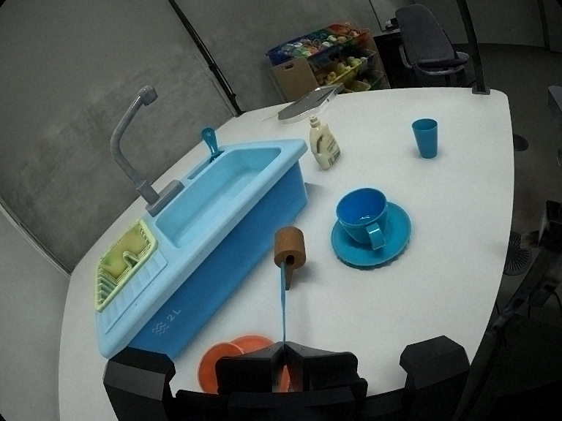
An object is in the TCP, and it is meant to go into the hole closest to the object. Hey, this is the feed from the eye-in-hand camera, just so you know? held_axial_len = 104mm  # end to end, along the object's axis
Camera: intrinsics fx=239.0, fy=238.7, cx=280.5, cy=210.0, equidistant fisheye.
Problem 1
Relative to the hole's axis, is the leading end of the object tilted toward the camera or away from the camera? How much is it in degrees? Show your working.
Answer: If it were straight, the object would be seen about 51° from end-on
It's seen about 52° from end-on
Its tail end leans 52 - 51 = 1° away from the camera, so its leading end points toward the camera
Answer: Toward, 1 degree
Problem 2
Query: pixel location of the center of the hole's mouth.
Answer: (290, 260)
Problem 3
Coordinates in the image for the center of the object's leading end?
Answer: (282, 262)
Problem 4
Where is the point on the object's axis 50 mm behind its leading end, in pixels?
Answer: (283, 306)
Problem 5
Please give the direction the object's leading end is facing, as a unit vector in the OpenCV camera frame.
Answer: [-0.01, -0.63, 0.78]
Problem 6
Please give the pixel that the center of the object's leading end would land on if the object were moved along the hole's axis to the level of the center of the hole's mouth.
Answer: (282, 261)
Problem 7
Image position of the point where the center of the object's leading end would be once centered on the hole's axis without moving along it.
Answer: (290, 261)
